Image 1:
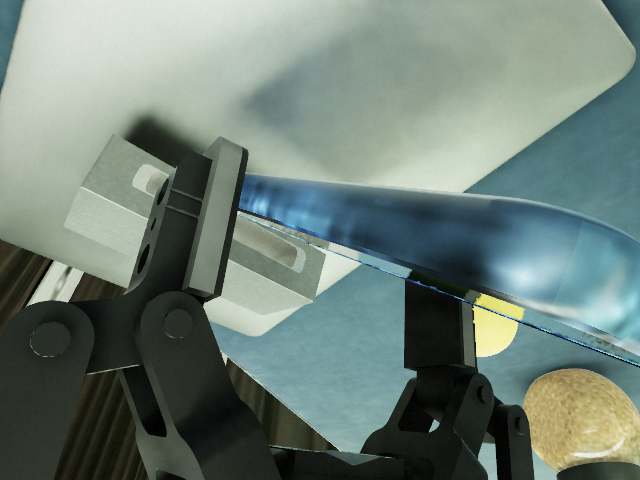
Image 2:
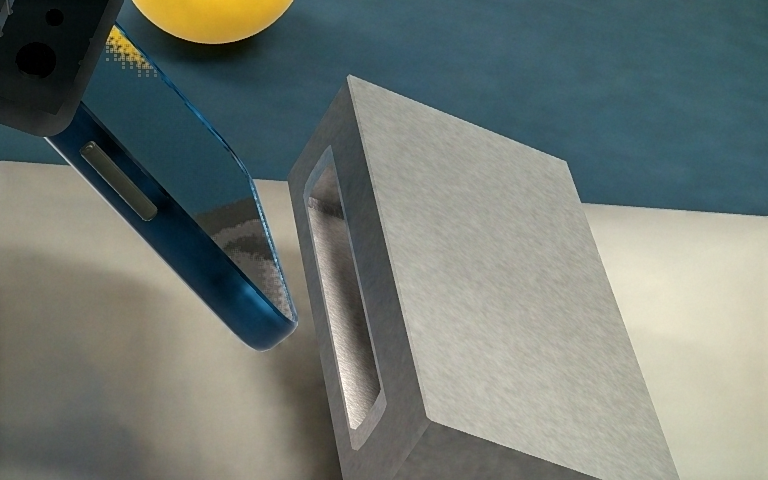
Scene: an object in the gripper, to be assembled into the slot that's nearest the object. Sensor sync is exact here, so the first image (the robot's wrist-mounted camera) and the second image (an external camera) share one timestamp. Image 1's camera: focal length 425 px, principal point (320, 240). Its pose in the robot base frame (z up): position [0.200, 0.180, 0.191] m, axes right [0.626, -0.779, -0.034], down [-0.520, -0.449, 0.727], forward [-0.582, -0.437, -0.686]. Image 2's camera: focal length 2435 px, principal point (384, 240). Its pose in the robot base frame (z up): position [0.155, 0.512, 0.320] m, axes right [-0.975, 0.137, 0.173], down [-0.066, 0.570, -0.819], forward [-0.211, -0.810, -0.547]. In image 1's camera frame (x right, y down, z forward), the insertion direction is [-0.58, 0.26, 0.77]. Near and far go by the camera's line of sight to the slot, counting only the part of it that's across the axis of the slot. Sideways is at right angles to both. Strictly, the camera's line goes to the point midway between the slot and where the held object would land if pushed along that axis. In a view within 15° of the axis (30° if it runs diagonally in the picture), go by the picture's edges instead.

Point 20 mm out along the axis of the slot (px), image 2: (250, 256)
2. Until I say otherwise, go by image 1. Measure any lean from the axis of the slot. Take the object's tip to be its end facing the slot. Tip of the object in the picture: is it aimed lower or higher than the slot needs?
higher
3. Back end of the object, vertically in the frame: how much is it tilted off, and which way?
16°, down
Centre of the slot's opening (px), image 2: (341, 289)
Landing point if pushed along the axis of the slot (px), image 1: (237, 220)
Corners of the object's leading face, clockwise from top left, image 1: (184, 170), (315, 226), (308, 243), (176, 190)
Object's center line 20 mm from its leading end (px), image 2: (196, 195)
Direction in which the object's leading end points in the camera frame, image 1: [-0.49, -0.17, 0.86]
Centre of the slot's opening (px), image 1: (228, 222)
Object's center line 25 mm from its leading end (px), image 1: (274, 216)
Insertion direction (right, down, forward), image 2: [0.87, 0.33, 0.37]
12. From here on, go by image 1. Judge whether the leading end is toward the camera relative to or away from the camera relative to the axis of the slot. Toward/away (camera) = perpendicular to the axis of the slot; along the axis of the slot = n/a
Away
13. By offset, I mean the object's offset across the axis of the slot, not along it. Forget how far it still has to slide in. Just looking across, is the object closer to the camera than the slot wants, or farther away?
farther away
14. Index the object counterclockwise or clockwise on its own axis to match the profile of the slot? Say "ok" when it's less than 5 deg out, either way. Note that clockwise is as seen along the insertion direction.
Clockwise
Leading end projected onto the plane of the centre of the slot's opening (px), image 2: (332, 289)
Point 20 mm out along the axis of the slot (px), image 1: (248, 208)
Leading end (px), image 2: (260, 263)
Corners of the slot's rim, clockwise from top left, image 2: (331, 158), (381, 392), (352, 436), (306, 199)
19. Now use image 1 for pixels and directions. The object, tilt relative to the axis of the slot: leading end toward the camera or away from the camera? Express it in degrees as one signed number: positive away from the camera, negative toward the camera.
20
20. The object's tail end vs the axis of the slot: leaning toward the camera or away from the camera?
Toward
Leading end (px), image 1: (252, 210)
